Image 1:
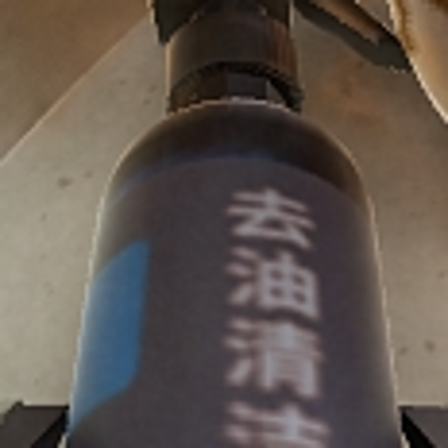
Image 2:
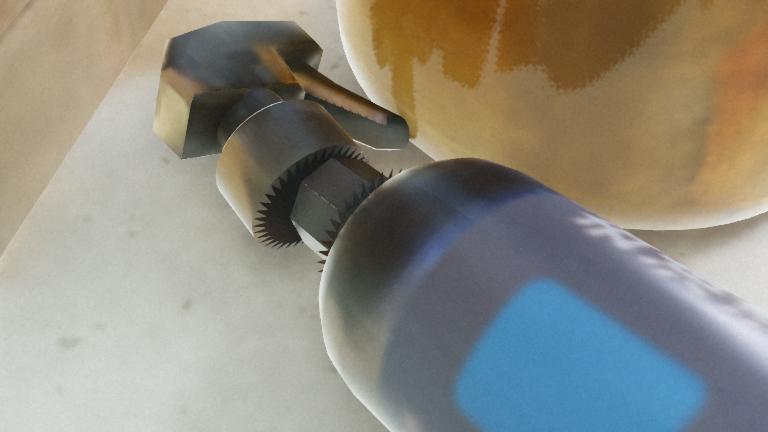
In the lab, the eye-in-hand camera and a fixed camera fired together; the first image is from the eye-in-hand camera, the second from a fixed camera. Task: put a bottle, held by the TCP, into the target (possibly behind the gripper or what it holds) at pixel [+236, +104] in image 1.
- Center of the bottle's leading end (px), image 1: x=237, y=111
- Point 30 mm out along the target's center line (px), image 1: x=243, y=217
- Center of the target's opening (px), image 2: x=313, y=199
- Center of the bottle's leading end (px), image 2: x=332, y=201
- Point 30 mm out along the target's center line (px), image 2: x=396, y=300
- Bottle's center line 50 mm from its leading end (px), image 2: x=501, y=331
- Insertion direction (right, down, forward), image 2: [-0.58, -0.67, 0.47]
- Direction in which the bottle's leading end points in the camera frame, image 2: [-0.60, -0.45, 0.66]
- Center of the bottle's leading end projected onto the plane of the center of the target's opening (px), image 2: x=319, y=185
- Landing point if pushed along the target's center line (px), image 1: x=235, y=93
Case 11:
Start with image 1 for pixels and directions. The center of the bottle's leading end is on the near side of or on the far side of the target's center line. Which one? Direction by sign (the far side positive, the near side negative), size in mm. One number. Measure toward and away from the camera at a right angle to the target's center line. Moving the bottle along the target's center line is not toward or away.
-4.1
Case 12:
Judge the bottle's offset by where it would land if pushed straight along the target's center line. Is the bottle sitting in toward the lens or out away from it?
in
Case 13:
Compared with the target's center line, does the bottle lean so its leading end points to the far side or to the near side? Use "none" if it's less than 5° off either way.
Far side
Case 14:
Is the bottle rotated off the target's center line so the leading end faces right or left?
Right
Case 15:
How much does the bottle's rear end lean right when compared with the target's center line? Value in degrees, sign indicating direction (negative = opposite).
-3
